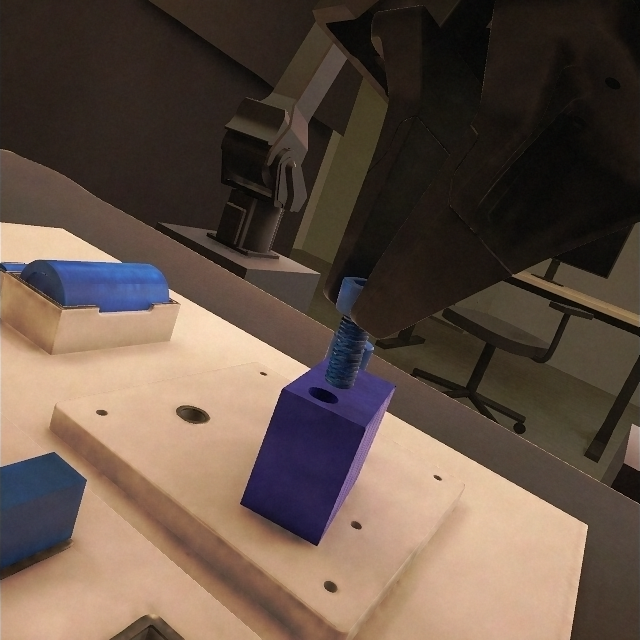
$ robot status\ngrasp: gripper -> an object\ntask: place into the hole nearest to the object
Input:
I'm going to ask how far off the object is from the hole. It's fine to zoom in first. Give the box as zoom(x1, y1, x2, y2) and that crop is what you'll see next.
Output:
zoom(270, 290, 430, 450)
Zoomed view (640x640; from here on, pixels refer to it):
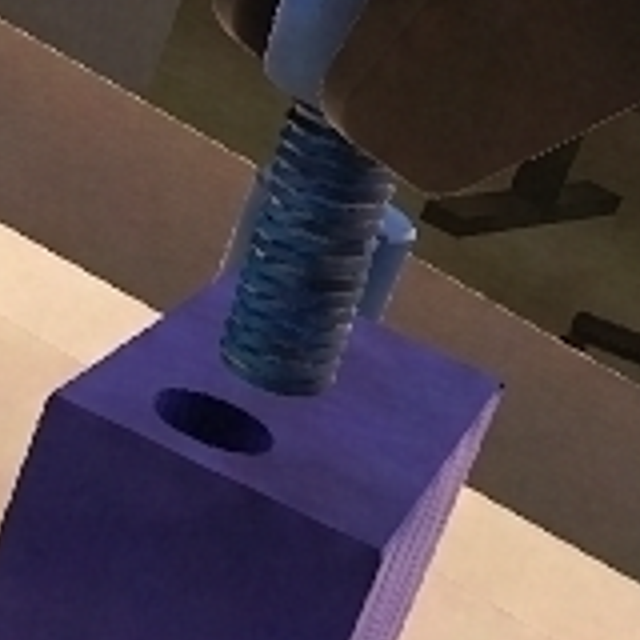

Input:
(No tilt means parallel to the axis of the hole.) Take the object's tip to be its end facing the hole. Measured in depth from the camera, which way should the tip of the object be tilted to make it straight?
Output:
Toward the camera

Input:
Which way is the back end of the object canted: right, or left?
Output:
It's canted left.

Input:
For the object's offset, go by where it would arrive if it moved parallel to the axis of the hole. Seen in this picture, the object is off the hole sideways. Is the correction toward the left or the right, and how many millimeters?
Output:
Toward the left, 3 mm

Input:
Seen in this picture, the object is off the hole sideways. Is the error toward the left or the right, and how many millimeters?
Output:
Toward the right, 3 mm

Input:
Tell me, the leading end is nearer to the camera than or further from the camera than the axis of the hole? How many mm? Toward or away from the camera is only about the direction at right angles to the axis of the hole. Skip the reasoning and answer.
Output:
nearer, 2 mm
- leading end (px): [275, 367]
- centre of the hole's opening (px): [212, 420]
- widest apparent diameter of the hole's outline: 132 px
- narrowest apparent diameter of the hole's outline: 48 px
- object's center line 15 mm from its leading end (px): [334, 165]
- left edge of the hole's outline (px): [151, 396]
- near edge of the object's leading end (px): [267, 391]
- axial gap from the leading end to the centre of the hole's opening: 6 mm
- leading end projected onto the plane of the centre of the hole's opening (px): [244, 446]
